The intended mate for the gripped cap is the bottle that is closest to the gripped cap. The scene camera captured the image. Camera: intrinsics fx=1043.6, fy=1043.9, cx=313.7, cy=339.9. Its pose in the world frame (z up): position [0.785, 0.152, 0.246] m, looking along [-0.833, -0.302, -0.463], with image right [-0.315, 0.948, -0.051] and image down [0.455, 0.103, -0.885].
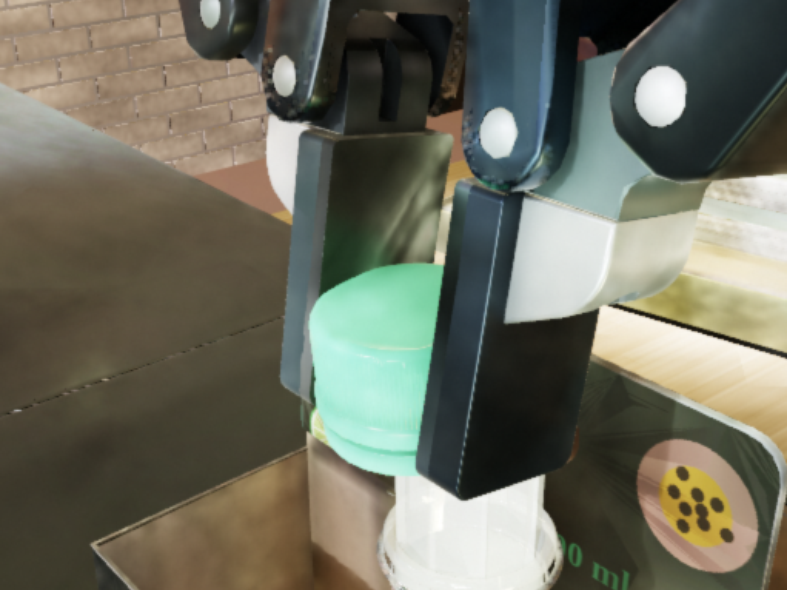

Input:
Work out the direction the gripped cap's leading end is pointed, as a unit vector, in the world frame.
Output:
[-0.07, 0.05, -1.00]

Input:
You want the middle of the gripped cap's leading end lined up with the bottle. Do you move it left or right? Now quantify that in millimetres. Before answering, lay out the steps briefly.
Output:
Leading end at (415, 420), bottle at (470, 452)
Gap along the axis ≈ 5.3 mm
Pushed straight on, it lands at (415, 452)
Its miss has a component of 54.6 px left
Scale that way ≈ 7.27 px/mm
Offset = 54.6 / 7.27 = 7.5 mm
Answer: right, 7.5 mm

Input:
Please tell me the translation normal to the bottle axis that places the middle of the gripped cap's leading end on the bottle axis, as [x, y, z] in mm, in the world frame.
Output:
[-1.7, 7.3, 0.0]

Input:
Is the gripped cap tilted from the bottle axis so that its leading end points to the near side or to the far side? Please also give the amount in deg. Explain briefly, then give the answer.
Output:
If it were straight, the gripped cap would be seen about 58° from end-on
It's seen about 55° from end-on
Its rear end leans 58 - 55 = 3° to the near side, so its leading end points to the far side
Answer: far side, 3°

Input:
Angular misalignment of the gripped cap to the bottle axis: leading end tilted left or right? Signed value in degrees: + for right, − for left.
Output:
4

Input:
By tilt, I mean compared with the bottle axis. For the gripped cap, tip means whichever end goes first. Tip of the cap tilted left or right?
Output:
Right

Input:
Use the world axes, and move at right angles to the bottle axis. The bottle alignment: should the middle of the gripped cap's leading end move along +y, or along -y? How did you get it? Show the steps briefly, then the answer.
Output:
Move right ≈ 7.5 mm, along [-0.21, 0.98, 0.00]
Move to the far side ≈ 0.2 mm, along [-0.98, -0.21, 0.00]
y: 7.5 × 0.98 + 0.2 × -0.21 = 7.3 mm
Answer: +y

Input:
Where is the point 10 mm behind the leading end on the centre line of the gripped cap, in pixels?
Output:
(409, 358)

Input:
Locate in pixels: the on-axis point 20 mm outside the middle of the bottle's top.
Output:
(473, 323)

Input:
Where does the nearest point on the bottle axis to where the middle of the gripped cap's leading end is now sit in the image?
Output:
(471, 420)

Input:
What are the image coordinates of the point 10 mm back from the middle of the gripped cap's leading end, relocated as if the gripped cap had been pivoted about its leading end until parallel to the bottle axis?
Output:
(415, 355)
